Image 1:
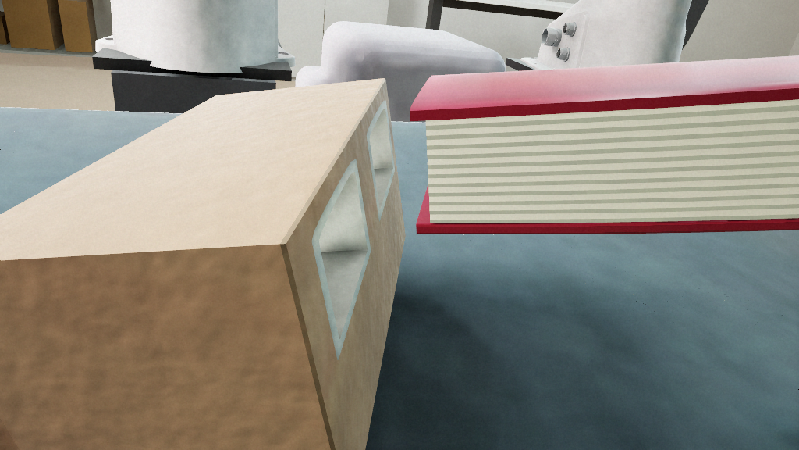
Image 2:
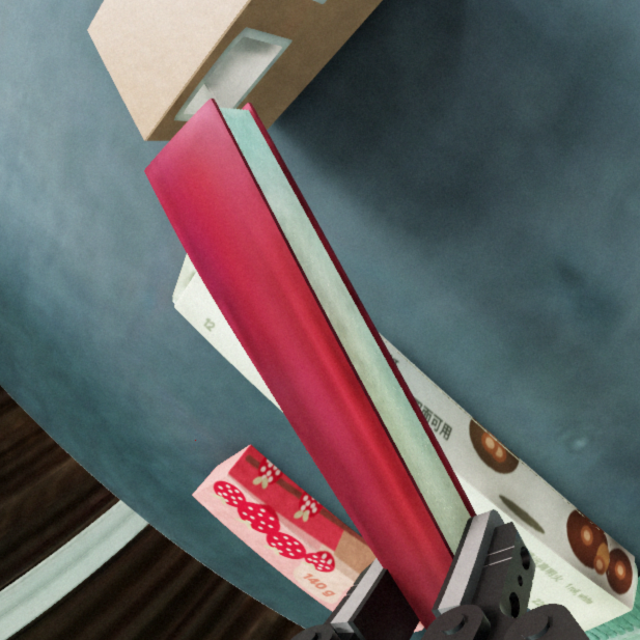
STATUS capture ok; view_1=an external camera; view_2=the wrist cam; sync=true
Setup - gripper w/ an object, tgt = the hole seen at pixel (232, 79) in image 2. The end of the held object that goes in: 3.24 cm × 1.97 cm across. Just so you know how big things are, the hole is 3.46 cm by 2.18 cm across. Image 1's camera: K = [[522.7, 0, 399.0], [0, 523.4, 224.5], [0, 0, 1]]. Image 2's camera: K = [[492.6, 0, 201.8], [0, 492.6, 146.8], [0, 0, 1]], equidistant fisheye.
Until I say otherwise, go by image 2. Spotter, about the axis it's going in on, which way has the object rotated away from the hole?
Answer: Clockwise
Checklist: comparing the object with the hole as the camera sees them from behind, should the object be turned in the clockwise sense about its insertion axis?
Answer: No
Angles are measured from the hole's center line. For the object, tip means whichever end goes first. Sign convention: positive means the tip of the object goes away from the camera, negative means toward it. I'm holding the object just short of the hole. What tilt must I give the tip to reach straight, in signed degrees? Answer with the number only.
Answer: 3
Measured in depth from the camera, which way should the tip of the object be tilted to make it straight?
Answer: Away from the camera
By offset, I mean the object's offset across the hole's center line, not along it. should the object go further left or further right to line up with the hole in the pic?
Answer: further right
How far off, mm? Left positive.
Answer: 18.9 mm
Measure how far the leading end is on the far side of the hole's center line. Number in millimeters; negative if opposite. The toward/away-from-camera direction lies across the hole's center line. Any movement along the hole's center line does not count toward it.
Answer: -14.6
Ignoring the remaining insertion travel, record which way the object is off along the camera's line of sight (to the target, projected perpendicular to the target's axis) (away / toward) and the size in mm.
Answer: Toward, 14.6 mm
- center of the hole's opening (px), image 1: (347, 244)
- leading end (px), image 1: (424, 144)
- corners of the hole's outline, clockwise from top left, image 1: (353, 166), (367, 250), (339, 340), (317, 237)
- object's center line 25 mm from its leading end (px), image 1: (577, 139)
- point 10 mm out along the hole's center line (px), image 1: (395, 242)
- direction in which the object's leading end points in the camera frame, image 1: [-0.99, 0.00, 0.15]
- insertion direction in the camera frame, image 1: [-0.99, 0.06, 0.14]
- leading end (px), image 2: (196, 136)
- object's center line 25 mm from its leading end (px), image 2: (239, 208)
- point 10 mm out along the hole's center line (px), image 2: (247, 101)
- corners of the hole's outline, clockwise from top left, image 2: (241, 35), (283, 46), (225, 116), (181, 113)
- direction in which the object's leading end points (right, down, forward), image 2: [-0.47, -0.79, 0.40]
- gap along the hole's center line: 18.6 mm
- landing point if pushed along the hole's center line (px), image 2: (169, 91)
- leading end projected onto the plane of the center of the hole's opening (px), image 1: (318, 152)
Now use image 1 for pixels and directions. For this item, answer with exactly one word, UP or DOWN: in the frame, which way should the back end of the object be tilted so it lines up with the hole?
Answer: UP
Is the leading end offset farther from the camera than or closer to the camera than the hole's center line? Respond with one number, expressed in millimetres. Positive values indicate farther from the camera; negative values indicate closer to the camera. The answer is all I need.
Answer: -16.2
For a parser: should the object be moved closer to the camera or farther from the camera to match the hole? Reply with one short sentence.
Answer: It should be moved farther from the camera.
